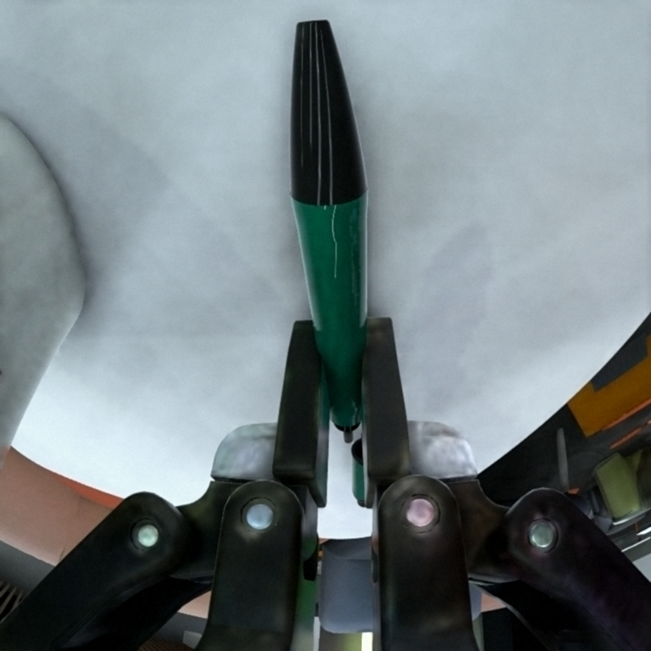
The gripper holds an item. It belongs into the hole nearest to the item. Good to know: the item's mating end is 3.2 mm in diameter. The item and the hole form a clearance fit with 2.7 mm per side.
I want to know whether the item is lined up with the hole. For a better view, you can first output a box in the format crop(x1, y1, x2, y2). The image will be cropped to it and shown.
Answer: crop(270, 350, 420, 500)
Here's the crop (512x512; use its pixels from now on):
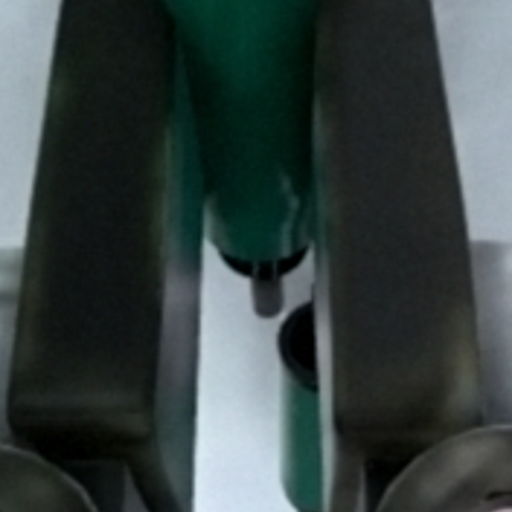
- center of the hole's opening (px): [328, 340]
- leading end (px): [267, 304]
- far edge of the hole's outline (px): [328, 306]
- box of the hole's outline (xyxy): [289, 307, 368, 373]
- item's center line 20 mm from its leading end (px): [261, 215]
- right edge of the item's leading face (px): [284, 303]
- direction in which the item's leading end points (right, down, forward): [0.08, 0.66, 0.75]
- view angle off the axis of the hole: 30°
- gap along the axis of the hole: 13.4 mm
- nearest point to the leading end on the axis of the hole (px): [330, 274]
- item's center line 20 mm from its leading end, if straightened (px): [261, 181]
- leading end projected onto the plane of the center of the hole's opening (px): [271, 368]

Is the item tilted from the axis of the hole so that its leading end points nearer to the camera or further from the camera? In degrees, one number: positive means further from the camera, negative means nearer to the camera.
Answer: +10

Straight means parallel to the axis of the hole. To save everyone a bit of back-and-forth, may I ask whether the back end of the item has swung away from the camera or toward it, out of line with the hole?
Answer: Toward

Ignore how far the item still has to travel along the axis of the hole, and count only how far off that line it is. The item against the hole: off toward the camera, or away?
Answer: toward the camera

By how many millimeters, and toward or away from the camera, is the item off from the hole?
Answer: 3.4 mm toward the camera.
